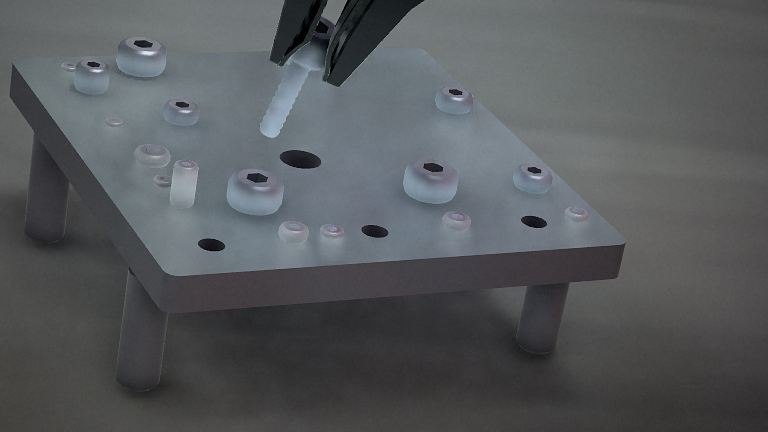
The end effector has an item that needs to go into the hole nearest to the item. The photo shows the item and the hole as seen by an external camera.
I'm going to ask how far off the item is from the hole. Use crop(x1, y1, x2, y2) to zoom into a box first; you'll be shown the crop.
crop(180, 0, 450, 270)
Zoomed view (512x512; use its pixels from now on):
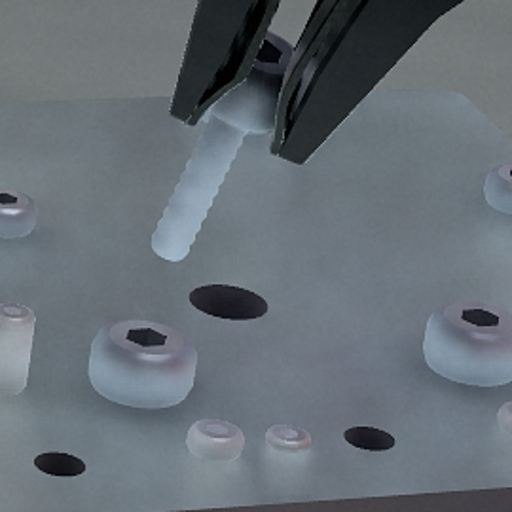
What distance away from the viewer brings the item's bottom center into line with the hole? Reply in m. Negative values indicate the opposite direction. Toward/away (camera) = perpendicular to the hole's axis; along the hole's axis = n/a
0.007
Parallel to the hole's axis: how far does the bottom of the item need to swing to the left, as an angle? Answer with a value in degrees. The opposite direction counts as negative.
-14
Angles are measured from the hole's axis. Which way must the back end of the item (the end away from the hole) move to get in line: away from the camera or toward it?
Away from the camera
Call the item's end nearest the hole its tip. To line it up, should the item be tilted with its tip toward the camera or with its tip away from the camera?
Tilt it 11° with its tip toward the camera.
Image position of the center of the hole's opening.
[228, 302]
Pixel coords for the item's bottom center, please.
[167, 249]
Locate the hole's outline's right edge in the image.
[268, 308]
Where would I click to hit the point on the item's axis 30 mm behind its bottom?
[259, 59]
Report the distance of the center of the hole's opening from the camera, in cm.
56.1 cm
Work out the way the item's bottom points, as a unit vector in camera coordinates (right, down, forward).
[-0.39, 0.72, 0.57]
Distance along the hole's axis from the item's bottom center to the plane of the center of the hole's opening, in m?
0.009 m
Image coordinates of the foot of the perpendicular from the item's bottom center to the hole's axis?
[238, 237]
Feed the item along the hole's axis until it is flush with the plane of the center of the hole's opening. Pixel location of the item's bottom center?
[158, 314]
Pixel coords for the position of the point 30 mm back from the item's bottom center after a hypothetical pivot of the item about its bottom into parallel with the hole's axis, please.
[201, 21]
